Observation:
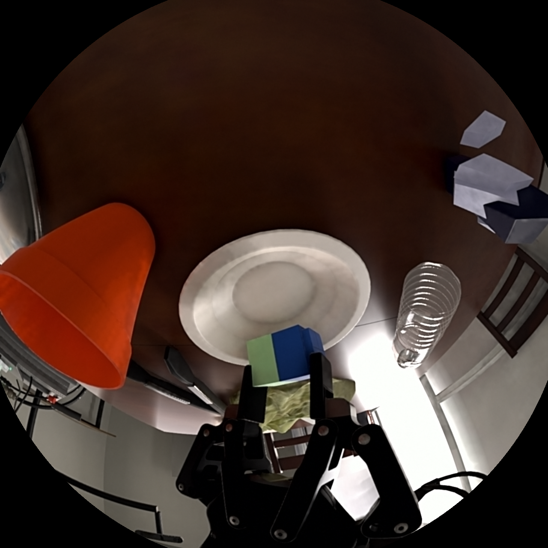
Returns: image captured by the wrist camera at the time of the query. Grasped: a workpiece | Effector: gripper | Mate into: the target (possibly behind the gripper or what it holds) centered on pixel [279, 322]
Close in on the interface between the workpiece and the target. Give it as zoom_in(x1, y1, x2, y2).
zoom_in(150, 150, 440, 440)
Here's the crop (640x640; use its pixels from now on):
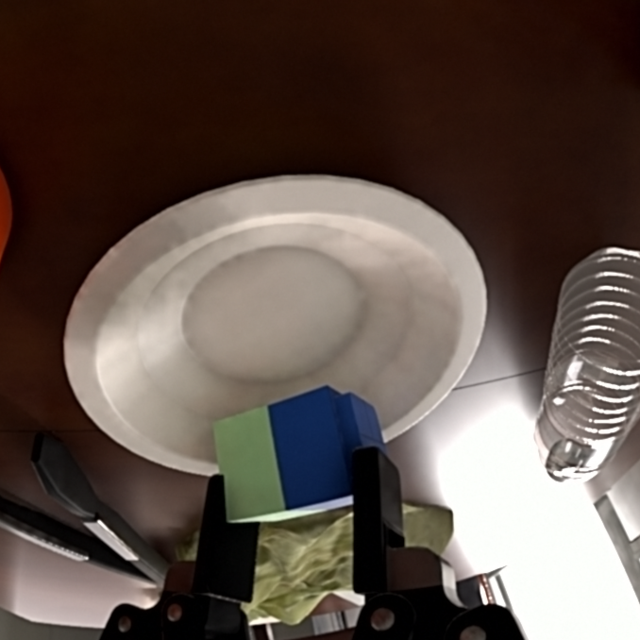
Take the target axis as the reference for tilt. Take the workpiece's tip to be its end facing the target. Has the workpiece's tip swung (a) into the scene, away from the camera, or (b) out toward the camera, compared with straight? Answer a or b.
b
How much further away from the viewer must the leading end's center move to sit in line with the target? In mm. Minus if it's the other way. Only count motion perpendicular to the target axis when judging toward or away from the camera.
-7.0
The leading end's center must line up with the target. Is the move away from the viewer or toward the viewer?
Toward
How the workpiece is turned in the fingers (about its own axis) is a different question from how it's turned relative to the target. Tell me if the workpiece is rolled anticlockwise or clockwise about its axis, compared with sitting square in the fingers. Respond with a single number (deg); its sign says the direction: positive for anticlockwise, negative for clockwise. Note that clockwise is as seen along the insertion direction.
-2.1
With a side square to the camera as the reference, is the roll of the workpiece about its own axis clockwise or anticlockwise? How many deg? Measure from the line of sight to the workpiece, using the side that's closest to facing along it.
Anticlockwise, 23.7°
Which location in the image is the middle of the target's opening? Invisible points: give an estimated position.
[286, 379]
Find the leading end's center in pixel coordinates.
[290, 414]
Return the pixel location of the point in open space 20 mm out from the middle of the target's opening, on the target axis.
[298, 431]
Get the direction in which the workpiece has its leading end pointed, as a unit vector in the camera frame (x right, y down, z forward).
[-0.16, -0.81, 0.57]
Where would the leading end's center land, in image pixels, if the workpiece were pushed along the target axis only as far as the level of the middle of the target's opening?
[286, 392]
